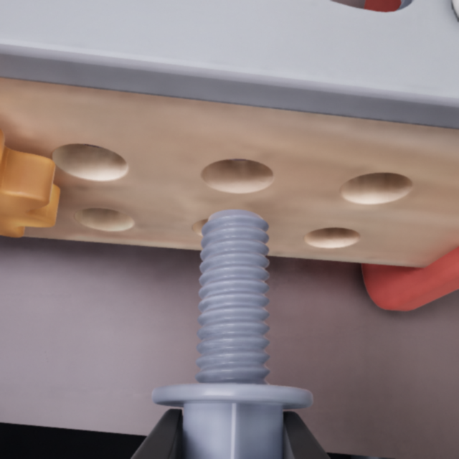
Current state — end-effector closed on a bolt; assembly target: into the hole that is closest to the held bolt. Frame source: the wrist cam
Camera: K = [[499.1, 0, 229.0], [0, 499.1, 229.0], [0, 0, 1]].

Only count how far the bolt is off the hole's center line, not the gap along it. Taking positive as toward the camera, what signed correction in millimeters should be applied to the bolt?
+1.7 mm
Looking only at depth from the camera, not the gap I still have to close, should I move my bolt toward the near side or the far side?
Toward the near side.
